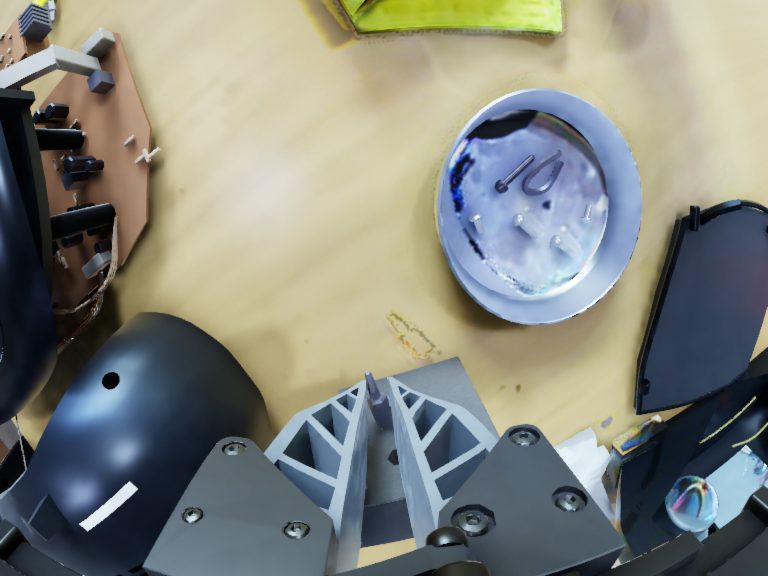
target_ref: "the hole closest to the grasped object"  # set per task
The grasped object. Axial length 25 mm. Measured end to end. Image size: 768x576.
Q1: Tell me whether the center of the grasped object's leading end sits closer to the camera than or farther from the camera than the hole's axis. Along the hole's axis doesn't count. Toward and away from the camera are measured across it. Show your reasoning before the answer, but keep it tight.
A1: Leading end at [387, 424], hole at [399, 456]
Gap along the axis ≈ 0.7 mm
Pushed straight in, it lands at [388, 425]
Its miss has a component of 32.4 px farther from the camera
Scale that way ≈ 1.91 px/mm
Offset = 32.4 / 1.91 = 17.0 mm
=> farther
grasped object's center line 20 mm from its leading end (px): [370, 383]
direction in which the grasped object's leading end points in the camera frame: [0.30, 0.89, 0.33]
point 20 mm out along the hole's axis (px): [382, 412]
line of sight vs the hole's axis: 44 degrees
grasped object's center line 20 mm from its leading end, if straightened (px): [371, 382]
